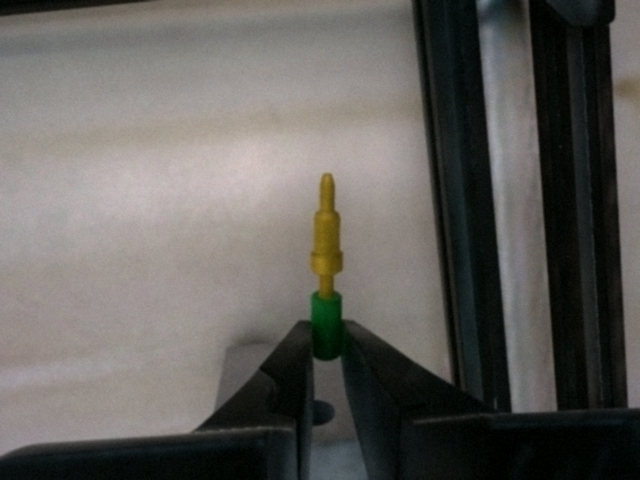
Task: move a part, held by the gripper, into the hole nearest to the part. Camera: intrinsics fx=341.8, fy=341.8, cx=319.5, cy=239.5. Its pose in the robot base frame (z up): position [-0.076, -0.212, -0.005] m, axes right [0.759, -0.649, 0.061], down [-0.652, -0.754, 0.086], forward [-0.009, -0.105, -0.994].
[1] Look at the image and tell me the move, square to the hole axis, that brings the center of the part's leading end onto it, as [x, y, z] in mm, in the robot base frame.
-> [-3.4, 2.8, 3.0]
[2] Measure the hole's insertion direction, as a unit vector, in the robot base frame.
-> [-0.64, -0.77, 0.00]
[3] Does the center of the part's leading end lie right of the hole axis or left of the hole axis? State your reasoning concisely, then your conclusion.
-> Leading end at [325, 352], hole at [313, 412]
Gap along the axis ≈ 17.6 mm
Pushed straight in, it lands at [326, 405]
Its miss has a component of 13.3 px right
Scale that way ≈ 3.17 px/mm
Offset = 13.3 / 3.17 = 4.2 mm
Final answer: right
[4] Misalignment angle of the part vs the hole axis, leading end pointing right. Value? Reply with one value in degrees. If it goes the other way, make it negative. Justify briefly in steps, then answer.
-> Leading end at [325, 352]
50 mm back along its center line: [327, 195]
If it were straight, that would be at [323, 193]
The difference has a component of 2.5 px right
At about 3.47 px/mm, that's 2.5 / 3.47 = 0.7 mm
Its rear end leans asin(0.7 / 50) = 1° that way, so its leading end points left
Final answer: -1
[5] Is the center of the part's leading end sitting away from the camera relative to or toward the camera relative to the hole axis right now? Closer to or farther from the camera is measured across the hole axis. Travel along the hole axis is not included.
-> away
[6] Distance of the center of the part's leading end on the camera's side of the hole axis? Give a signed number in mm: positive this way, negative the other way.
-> -3.3
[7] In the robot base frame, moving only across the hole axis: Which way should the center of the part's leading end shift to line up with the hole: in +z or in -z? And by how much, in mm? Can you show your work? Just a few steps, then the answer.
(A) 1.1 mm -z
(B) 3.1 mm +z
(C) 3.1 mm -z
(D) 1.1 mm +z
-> Move right ≈ -4.2 mm, along [0.77, -0.64, 0.05]
Move away from the camera ≈ -3.3 mm, along [0.04, -0.03, -1.00]
z: -4.2 × 0.05 + -3.3 × -1.0 = 3.1 mm
Final answer: B
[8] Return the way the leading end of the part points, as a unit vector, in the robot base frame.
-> [-0.63, -0.75, -0.21]
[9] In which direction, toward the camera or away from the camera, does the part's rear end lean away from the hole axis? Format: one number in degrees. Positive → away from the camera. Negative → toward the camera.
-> -12
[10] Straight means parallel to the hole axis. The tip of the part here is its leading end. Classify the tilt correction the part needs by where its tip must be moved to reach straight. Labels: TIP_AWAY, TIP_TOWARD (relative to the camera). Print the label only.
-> TIP_TOWARD
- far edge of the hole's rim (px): [313, 399]
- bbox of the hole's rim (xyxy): [291, 399, 335, 426]
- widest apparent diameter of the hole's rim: 45 px
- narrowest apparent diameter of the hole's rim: 26 px
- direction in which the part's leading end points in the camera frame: [0.00, 0.96, 0.29]
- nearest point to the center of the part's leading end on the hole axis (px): [312, 357]
